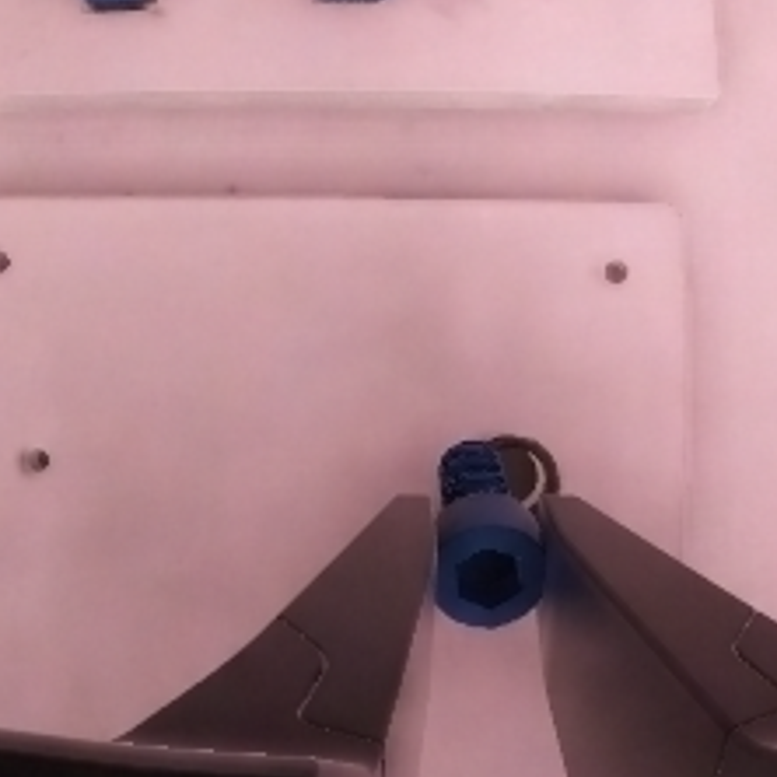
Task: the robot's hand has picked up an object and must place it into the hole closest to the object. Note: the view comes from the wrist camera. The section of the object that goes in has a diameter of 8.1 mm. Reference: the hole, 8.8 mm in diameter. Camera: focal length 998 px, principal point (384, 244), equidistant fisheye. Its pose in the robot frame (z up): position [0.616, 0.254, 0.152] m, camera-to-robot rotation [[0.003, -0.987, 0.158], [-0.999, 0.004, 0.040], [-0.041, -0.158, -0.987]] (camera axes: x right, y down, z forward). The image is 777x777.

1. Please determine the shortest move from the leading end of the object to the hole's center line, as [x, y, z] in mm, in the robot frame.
[-2.4, -6.2, 0.0]
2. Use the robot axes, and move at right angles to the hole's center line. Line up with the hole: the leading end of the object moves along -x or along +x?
-x
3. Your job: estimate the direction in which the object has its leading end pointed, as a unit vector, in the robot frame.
[0.36, 0.03, -0.93]
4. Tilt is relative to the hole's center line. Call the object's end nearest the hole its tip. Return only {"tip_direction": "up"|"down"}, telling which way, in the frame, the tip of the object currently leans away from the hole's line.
{"tip_direction": "up"}
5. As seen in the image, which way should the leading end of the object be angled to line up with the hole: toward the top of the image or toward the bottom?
bottom
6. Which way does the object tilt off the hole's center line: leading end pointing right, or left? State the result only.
Left
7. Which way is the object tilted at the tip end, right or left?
Left
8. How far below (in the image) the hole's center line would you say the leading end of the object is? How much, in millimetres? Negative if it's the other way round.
-2.5
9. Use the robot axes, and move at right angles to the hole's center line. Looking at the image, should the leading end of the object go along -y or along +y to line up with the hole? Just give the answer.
-y
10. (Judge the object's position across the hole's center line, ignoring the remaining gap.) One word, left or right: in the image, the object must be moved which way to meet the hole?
right
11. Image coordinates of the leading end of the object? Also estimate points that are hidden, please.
(470, 467)
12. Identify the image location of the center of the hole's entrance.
(512, 480)
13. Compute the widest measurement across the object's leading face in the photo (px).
65
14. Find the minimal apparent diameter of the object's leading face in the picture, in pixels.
57
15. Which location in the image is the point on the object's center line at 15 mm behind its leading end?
(479, 521)
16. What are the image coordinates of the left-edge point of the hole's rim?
(480, 481)
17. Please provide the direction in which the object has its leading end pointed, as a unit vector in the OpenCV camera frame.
[0.01, -0.20, 0.98]
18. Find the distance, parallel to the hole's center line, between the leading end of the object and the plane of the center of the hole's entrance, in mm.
Can't tell exactly from nearly end-on: roughly 6 to 21 mm. A look from the side would help.
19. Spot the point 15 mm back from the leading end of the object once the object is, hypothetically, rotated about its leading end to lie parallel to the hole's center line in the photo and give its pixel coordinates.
(475, 475)
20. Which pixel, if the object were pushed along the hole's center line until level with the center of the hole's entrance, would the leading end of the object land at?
(467, 463)
